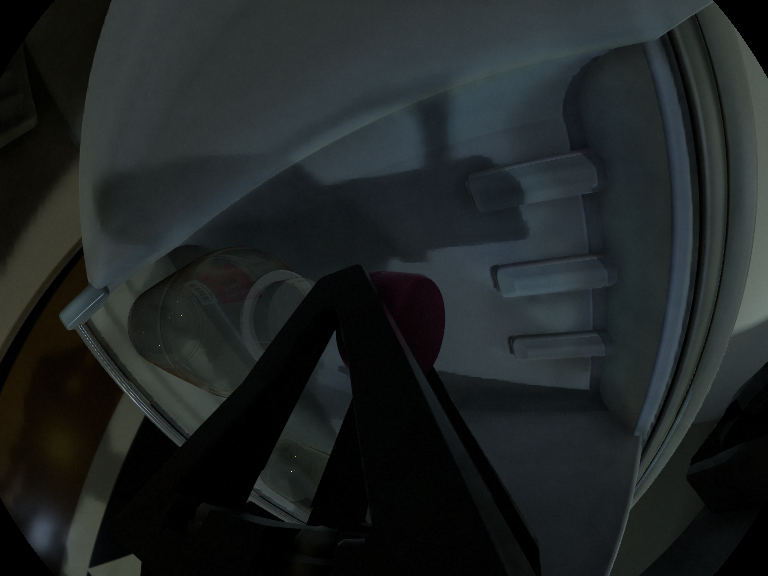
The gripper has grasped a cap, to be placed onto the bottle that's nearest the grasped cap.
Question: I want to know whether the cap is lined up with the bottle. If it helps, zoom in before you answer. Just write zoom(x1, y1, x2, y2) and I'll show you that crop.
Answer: zoom(230, 230, 460, 460)
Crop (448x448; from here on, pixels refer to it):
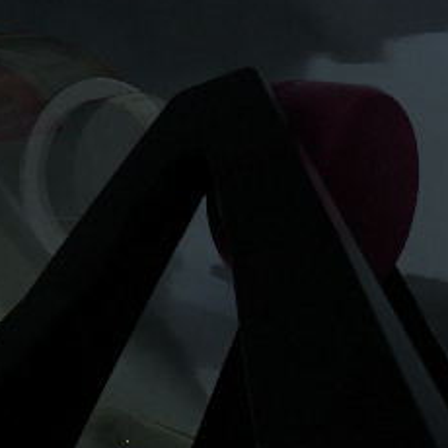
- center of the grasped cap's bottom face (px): [279, 182]
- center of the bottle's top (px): [144, 175]
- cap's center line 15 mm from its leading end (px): [365, 199]
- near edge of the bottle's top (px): [74, 176]
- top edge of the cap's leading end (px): [289, 78]
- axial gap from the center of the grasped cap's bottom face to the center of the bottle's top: 15.3 mm
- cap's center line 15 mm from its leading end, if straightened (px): [367, 178]
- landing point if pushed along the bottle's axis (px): [206, 184]
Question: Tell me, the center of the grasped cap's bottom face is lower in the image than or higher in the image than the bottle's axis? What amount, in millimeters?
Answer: lower, 1.9 mm
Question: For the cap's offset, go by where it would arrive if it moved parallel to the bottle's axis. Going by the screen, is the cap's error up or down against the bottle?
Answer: The error is down on the screen.
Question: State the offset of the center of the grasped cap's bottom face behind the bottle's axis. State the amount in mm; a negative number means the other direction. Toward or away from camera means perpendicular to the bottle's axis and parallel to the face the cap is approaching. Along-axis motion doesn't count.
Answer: 13.1
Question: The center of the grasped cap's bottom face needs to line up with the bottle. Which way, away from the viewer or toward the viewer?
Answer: toward
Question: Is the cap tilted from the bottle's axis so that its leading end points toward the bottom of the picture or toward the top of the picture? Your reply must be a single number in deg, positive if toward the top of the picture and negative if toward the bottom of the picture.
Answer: 10.6
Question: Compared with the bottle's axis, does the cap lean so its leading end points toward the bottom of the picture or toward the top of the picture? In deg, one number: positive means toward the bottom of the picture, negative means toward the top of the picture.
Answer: -10.6
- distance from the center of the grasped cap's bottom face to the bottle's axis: 13.3 mm
